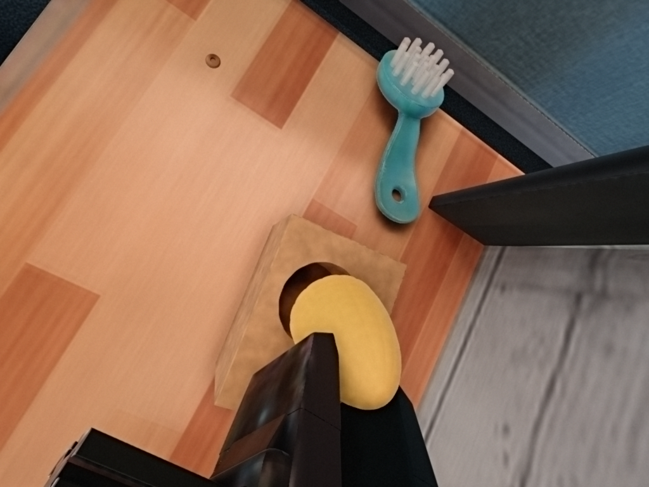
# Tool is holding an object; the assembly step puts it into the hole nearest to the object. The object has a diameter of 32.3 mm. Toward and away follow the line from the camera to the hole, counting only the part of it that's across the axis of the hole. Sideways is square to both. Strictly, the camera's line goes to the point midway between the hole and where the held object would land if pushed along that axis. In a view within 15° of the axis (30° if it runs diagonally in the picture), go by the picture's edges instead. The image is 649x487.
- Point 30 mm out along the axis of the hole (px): (351, 318)
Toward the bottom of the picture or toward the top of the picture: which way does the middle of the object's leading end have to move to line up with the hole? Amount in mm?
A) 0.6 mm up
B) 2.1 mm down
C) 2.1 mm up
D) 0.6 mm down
C
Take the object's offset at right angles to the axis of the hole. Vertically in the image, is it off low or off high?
Low
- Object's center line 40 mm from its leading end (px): (377, 389)
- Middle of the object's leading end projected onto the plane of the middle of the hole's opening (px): (326, 313)
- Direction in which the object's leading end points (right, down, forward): [-0.22, -0.21, 0.95]
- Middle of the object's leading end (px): (335, 318)
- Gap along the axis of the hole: 10.9 mm
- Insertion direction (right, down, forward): [-0.30, 0.05, 0.95]
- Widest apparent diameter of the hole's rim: 88 px
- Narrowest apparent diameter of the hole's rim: 82 px
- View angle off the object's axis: 29 degrees
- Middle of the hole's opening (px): (321, 305)
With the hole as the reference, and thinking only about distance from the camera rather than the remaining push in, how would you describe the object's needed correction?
Closer to the camera
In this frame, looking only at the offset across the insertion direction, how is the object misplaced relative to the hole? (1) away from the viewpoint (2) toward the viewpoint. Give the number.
1
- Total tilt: 15 degrees
